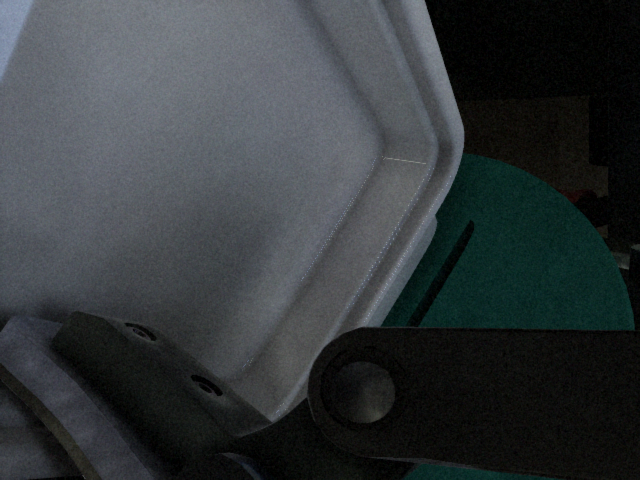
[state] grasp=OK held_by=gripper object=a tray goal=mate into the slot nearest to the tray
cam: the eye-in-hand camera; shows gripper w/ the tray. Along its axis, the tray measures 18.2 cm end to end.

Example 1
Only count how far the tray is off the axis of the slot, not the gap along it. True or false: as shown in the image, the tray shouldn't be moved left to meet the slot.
True

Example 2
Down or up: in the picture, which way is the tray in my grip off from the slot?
up
